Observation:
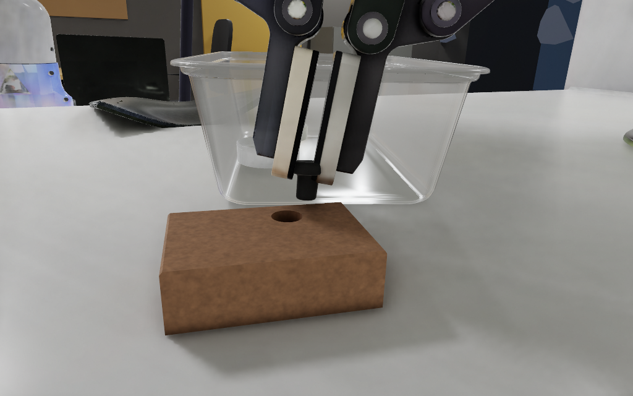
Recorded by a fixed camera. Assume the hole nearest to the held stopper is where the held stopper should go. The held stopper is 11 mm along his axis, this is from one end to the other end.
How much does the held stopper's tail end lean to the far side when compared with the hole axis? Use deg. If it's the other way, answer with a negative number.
8
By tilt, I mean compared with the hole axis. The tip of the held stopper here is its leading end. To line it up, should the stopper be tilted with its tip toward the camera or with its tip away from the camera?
Tilt it 8° with its tip away from the camera.
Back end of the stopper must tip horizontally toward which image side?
Left
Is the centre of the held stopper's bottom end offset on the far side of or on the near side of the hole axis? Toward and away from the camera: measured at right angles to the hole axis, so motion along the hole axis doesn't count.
Far side
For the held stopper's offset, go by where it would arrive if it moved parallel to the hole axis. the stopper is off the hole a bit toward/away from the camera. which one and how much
away, 6.7 mm
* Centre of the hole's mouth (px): (287, 216)
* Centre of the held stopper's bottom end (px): (305, 199)
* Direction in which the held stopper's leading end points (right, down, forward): [-0.09, 0.98, 0.19]
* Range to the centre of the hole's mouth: 12.4 cm
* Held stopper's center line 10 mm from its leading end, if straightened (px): (306, 166)
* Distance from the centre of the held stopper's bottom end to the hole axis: 8.6 mm
